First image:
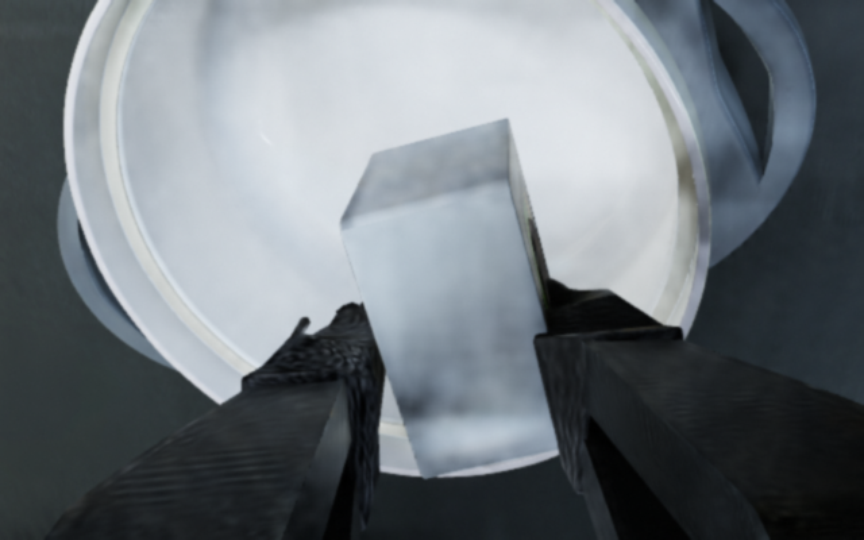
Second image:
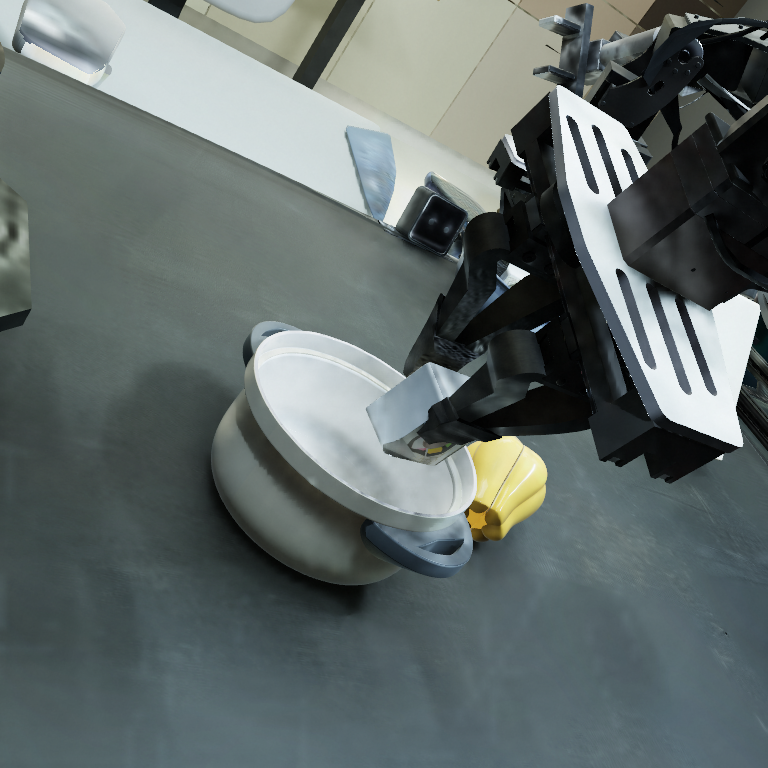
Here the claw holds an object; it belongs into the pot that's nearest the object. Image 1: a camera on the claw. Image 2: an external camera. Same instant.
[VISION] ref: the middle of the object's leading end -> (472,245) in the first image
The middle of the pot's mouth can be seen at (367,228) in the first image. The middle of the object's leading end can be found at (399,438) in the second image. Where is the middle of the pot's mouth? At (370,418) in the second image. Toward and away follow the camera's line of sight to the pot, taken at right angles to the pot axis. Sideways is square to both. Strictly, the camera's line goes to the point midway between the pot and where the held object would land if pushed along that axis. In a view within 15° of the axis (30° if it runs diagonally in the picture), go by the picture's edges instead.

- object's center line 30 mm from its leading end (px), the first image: (465,321)
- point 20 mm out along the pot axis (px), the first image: (331,290)
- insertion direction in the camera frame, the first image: [0.24, -0.53, 0.81]
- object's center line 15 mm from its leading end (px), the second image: (425,420)
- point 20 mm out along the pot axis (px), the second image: (394,386)
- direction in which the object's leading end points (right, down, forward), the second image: [-0.72, 0.53, 0.44]
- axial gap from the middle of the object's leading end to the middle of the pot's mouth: 8.3 mm
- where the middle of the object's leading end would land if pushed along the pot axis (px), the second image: (389,452)
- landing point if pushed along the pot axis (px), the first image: (482,220)

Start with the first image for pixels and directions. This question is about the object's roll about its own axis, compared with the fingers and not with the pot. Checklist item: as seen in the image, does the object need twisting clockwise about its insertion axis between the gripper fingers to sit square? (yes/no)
Yes

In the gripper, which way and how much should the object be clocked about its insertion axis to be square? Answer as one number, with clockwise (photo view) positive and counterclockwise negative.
12°

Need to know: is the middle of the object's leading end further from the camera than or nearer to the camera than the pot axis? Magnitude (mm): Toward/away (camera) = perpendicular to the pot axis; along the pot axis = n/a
nearer, 12.4 mm

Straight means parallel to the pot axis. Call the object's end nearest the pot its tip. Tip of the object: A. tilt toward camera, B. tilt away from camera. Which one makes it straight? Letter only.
A

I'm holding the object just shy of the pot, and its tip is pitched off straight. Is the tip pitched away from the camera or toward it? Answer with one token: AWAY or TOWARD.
AWAY

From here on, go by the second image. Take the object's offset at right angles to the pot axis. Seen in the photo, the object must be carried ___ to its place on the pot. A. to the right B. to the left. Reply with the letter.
B

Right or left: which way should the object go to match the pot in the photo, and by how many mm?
Left, 15.6 mm
